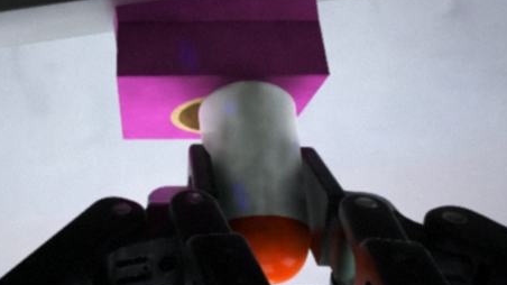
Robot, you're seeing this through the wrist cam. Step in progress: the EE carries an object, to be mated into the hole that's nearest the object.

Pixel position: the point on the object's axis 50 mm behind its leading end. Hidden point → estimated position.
(260,245)

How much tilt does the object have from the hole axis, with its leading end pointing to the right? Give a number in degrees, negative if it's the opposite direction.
0

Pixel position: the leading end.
(245,105)

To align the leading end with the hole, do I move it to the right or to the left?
left

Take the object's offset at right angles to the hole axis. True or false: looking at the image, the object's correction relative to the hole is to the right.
False

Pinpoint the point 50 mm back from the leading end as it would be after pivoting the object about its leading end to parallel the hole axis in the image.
(261,252)

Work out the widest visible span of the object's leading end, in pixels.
93 px

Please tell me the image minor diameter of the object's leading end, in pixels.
51 px

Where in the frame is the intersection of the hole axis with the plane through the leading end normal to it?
(224,131)

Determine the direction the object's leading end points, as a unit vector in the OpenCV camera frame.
[0.04, -0.80, 0.60]

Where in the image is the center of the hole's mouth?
(223,116)

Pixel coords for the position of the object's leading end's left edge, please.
(199,109)

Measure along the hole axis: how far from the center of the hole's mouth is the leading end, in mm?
6.6 mm

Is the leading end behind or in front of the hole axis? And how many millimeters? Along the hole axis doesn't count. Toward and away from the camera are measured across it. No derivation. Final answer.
in front, 24.4 mm

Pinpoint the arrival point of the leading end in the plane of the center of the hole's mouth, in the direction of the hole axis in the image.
(243,89)

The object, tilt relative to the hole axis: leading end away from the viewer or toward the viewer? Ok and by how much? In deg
away, 11 degrees

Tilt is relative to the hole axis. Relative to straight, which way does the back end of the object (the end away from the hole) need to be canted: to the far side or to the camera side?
Far side

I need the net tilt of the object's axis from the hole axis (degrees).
11 degrees
